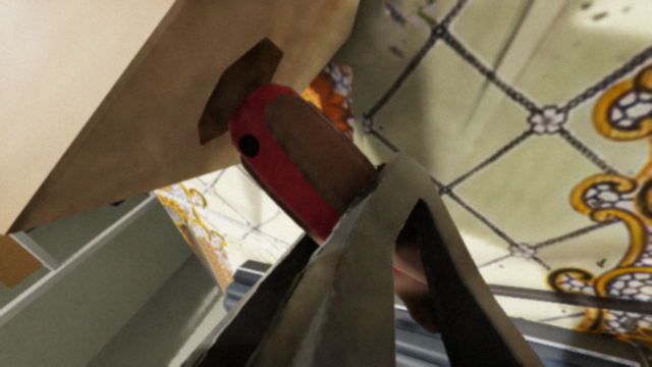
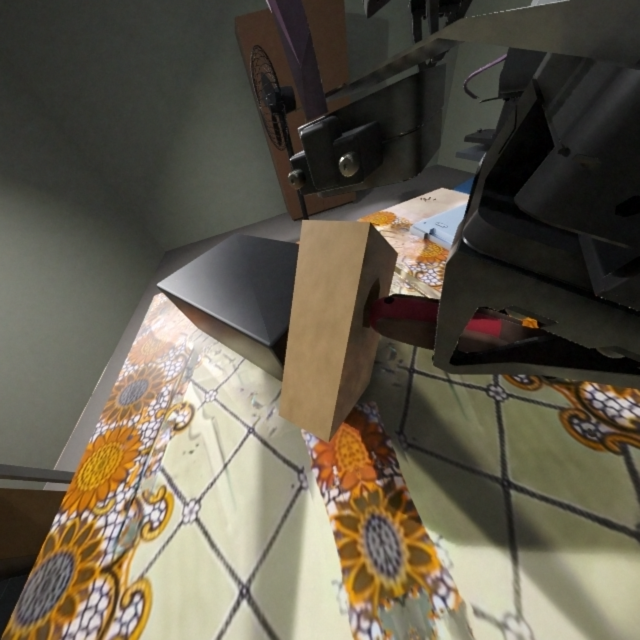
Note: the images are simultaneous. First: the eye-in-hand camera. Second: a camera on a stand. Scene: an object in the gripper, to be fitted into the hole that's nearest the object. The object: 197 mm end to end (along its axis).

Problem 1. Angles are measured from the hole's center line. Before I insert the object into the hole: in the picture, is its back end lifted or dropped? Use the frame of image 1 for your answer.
Dropped
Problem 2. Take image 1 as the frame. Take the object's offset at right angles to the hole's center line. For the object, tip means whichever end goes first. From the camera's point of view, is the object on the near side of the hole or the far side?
The far side.
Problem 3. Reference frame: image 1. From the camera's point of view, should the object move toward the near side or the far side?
Toward the near side.
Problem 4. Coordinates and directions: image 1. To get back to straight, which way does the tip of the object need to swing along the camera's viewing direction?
Toward the camera
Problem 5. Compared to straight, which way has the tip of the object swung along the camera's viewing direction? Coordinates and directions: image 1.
Away from the camera
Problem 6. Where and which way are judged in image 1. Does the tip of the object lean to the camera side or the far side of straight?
It leans to the far side, by 2°.
